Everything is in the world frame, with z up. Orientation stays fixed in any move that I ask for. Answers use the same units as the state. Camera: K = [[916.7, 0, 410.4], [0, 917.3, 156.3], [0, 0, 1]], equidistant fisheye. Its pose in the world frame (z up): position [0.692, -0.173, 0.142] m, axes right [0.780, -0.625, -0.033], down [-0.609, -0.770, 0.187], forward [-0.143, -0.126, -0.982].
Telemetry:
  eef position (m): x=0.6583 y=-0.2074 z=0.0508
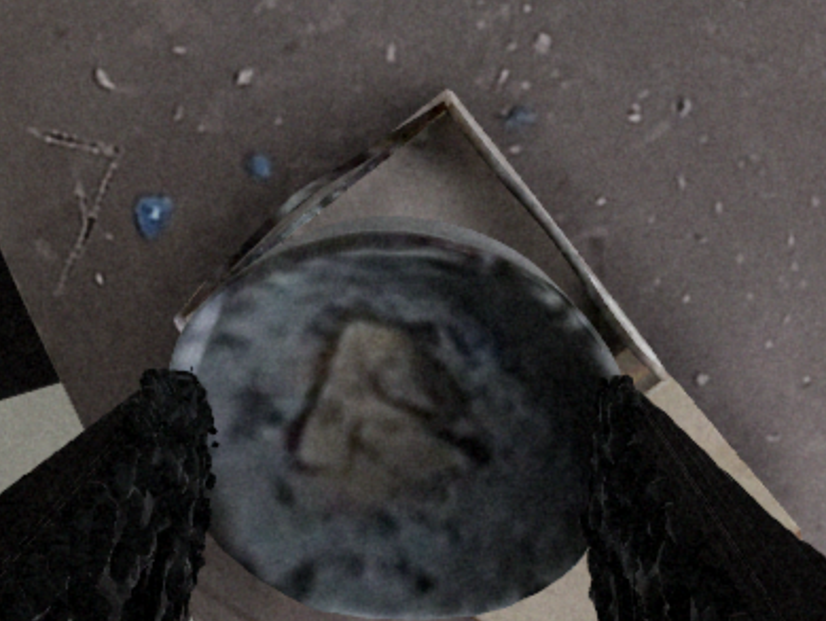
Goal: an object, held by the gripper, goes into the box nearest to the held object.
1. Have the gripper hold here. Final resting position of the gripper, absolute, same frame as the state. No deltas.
x=0.6583 y=-0.2074 z=0.0508
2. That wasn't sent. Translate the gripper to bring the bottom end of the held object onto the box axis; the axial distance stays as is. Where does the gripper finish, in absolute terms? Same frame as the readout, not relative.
x=0.6587 y=-0.2113 z=0.0508
